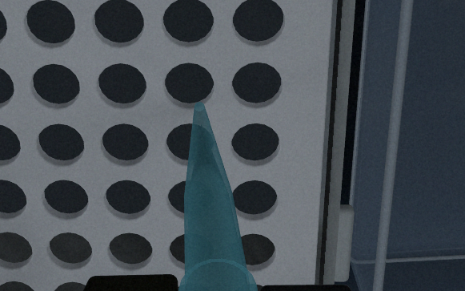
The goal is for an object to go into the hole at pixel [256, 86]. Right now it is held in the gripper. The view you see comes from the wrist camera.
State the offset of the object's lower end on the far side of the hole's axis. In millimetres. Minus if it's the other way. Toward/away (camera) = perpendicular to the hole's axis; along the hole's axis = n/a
2
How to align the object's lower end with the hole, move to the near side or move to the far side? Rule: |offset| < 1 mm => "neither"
near side
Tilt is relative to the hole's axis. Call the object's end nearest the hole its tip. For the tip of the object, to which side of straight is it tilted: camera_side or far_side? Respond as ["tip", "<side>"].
["tip", "far_side"]
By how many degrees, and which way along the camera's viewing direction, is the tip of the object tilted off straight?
5° away from the camera
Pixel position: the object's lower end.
x=199, y=106
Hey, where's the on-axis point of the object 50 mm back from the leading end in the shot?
x=216, y=275
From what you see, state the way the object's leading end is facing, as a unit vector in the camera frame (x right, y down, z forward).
[0.02, -0.42, 0.91]
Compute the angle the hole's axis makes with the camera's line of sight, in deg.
25 deg
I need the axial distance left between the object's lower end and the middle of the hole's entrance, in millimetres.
2 mm
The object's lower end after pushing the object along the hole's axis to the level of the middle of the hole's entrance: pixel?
x=199, y=102
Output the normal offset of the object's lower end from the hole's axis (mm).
9 mm
